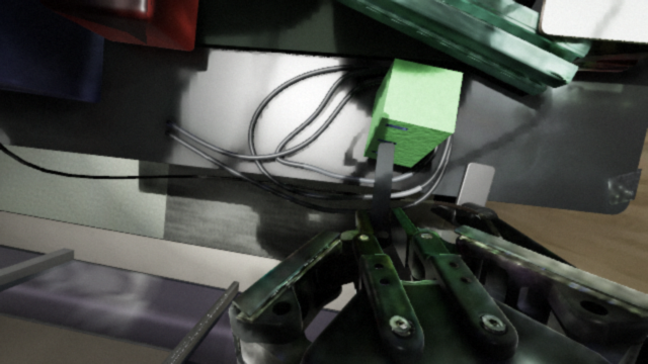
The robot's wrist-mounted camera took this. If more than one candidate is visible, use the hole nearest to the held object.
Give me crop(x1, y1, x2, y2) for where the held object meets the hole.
crop(330, 110, 440, 220)
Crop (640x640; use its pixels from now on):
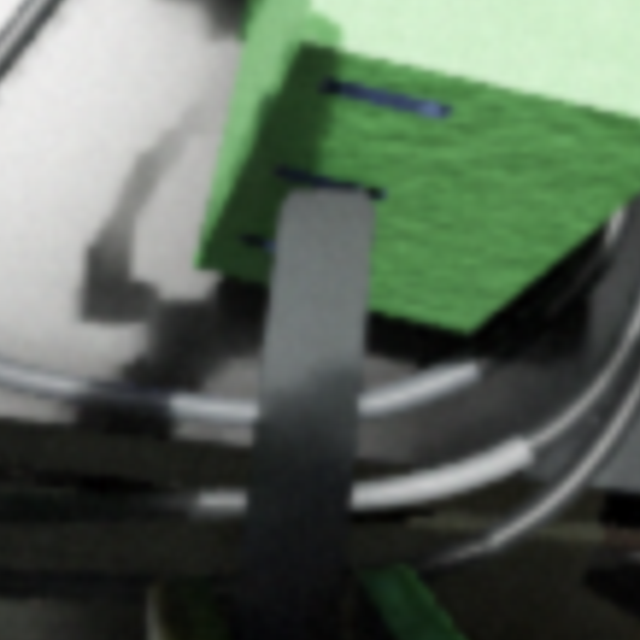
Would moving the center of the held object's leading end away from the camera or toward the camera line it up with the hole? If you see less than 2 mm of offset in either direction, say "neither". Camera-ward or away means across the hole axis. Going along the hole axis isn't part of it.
neither
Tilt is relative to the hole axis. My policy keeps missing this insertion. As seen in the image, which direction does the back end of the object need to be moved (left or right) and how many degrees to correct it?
Left, 5 degrees
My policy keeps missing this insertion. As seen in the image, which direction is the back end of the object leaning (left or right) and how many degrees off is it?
Right, 5 degrees
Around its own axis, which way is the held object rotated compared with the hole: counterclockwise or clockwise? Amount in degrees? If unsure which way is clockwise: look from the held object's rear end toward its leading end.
Can't tell exactly from this view: probably between 11° counterclockwise and 40° counterclockwise. I'd look again from closer, or from another side.
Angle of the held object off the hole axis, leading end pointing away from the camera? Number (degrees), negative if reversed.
8
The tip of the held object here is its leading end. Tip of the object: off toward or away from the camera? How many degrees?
Away, 8°
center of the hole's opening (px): (330, 183)
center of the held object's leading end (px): (329, 191)
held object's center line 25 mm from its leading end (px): (313, 357)
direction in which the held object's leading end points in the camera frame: [0.17, -0.92, 0.36]
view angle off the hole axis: 66°
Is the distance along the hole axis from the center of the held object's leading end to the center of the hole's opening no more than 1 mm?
yes
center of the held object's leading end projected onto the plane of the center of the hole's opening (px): (330, 185)
